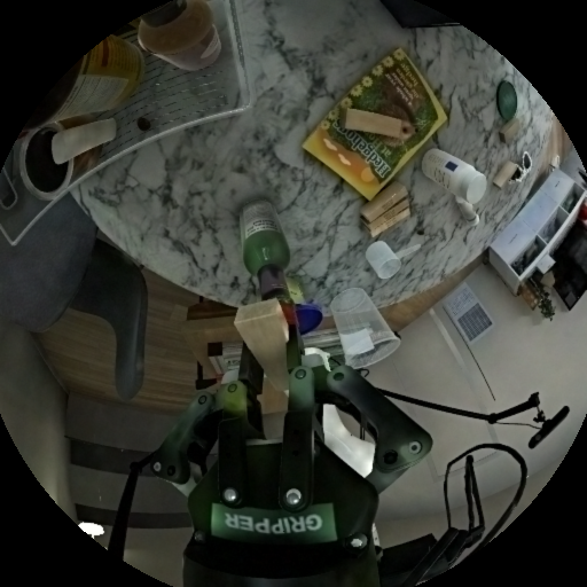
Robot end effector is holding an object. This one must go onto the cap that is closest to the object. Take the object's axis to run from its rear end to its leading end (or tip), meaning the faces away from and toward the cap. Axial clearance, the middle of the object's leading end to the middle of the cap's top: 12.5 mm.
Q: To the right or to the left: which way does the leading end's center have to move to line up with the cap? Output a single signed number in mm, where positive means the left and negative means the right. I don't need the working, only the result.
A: -7.3

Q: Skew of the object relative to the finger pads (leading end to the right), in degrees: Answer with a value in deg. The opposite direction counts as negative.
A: +0.5
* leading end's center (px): (276, 343)
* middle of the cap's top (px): (284, 329)

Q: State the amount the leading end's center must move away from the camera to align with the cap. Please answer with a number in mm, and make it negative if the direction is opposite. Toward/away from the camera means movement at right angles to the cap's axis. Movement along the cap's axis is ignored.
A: +4.7

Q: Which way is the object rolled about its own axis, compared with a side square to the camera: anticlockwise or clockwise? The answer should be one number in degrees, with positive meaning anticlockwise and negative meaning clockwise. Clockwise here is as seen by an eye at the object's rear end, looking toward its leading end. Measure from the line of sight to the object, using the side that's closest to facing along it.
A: +19.1

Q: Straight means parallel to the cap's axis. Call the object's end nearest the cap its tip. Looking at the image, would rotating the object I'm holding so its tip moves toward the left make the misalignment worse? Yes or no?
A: No

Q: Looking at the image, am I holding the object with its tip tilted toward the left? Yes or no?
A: No
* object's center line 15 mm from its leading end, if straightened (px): (281, 363)
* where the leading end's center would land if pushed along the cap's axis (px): (273, 328)

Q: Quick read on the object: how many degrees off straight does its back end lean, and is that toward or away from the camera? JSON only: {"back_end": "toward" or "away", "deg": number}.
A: {"back_end": "toward", "deg": 16.6}

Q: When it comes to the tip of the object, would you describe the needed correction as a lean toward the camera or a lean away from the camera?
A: Toward
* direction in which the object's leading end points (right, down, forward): [-0.04, -0.55, 0.83]
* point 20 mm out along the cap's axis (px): (290, 353)
